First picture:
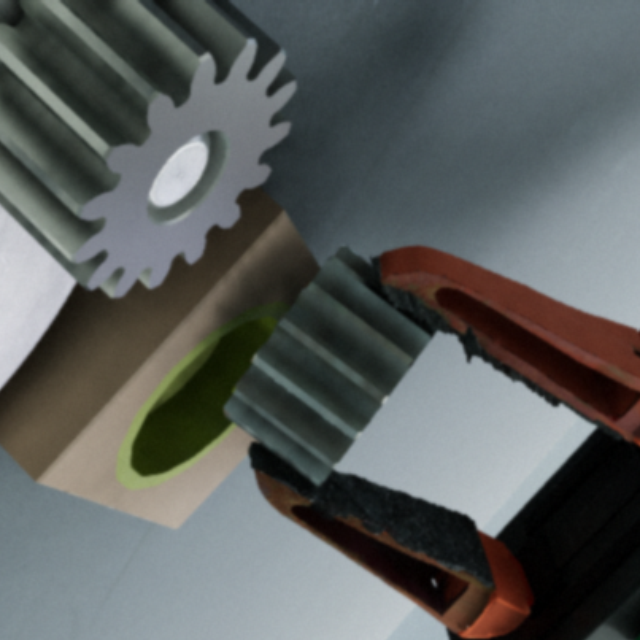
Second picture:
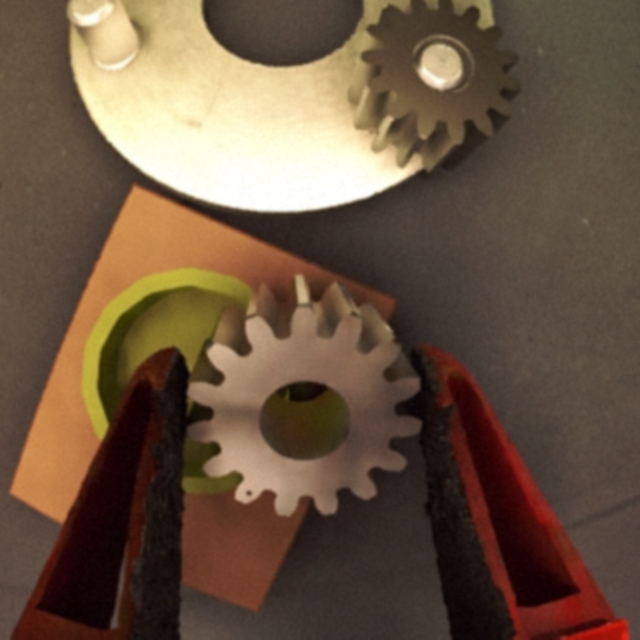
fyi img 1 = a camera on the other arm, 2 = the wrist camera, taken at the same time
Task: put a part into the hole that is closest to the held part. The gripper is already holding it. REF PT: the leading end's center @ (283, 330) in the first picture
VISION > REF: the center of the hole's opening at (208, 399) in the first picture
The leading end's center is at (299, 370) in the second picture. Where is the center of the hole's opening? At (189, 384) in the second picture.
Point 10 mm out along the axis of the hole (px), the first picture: (239, 430)
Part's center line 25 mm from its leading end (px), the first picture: (380, 404)
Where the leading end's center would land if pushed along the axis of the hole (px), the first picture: (260, 308)
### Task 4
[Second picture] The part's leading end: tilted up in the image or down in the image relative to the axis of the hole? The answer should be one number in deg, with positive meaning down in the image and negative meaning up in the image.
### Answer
-16
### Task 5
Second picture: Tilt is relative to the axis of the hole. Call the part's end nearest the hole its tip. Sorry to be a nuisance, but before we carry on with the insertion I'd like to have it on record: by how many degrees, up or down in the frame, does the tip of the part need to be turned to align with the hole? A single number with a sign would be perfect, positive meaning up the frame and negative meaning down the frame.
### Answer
-16°
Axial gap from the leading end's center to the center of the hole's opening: 6.8 mm
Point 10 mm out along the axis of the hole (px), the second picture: (181, 389)
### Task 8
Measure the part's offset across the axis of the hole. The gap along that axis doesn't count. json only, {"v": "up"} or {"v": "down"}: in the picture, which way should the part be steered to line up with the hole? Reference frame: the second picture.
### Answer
{"v": "down"}
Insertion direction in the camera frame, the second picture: [-0.08, 0.18, 0.98]
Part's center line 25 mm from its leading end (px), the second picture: (304, 421)
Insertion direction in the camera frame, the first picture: [-0.68, -0.70, 0.20]
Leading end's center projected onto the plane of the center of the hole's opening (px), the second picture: (298, 367)
